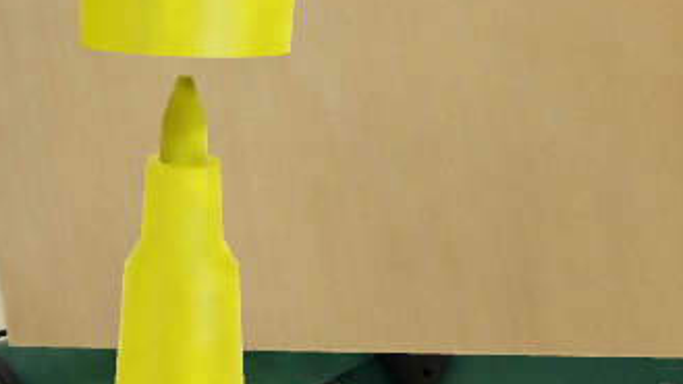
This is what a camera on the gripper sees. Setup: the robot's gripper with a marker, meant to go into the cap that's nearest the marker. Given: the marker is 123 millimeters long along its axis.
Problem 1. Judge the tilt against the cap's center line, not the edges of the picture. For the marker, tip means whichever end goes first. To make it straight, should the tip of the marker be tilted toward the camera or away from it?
The tip should be tilted 4° away from the camera.
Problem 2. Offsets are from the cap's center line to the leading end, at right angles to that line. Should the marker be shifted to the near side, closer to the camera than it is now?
Yes
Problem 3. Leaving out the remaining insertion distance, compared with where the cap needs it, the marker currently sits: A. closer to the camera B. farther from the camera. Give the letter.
B
